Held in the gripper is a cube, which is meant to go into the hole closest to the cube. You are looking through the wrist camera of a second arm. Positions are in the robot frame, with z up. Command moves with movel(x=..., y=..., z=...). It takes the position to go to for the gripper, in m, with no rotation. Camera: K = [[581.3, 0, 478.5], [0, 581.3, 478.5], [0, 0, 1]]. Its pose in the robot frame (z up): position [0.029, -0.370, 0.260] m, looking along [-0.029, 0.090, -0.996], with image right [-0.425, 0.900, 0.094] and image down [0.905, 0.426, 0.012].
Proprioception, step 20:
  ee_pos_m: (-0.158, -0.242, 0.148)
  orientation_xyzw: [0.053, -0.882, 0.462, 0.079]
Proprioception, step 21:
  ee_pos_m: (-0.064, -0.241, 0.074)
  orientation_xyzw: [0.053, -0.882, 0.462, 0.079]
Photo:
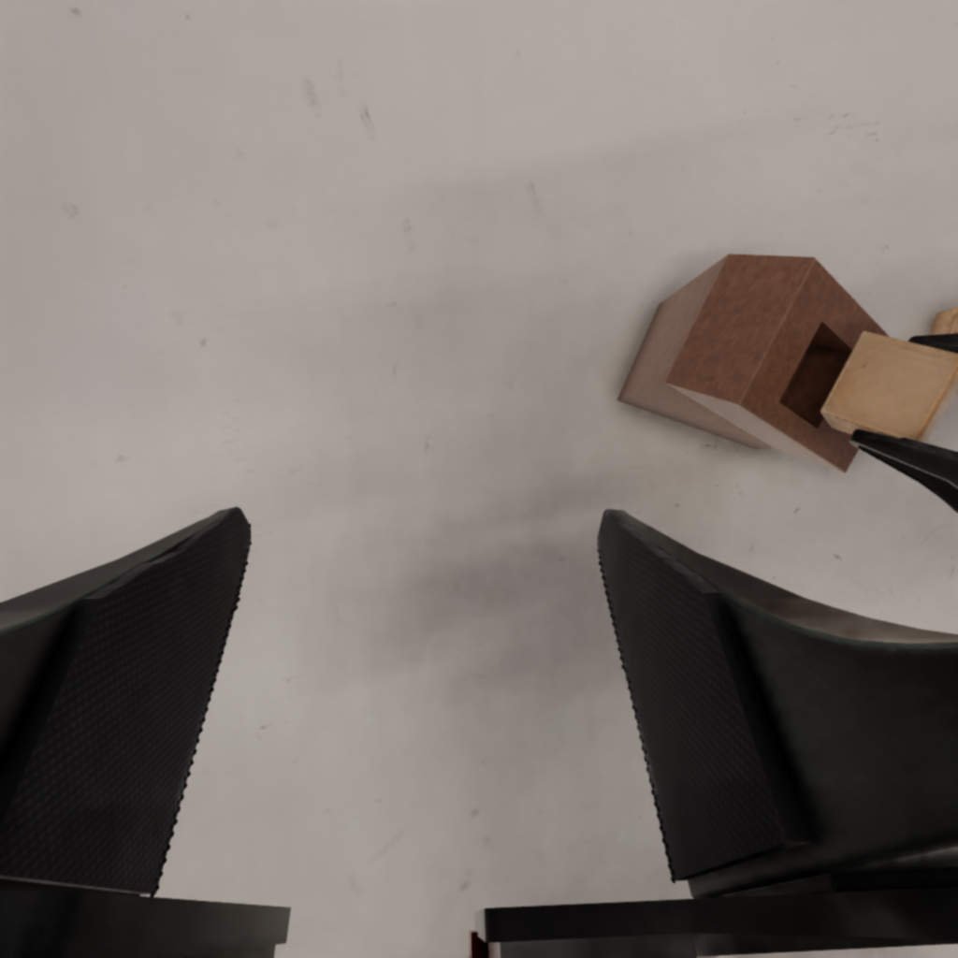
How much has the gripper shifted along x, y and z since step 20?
(0.094, 0.001, -0.074)
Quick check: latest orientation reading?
[0.053, -0.882, 0.462, 0.079]
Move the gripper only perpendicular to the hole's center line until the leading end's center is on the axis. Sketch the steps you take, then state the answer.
Now at (-0.064, -0.241, 0.074)
Move by (0.000, 0.002, -0.001)
x: -0.064 + 0.000 = -0.064
y: -0.241 + 0.002 = -0.239
z: 0.074 - 0.001 = 0.073
Answer: movel(x=-0.064, y=-0.239, z=0.073)
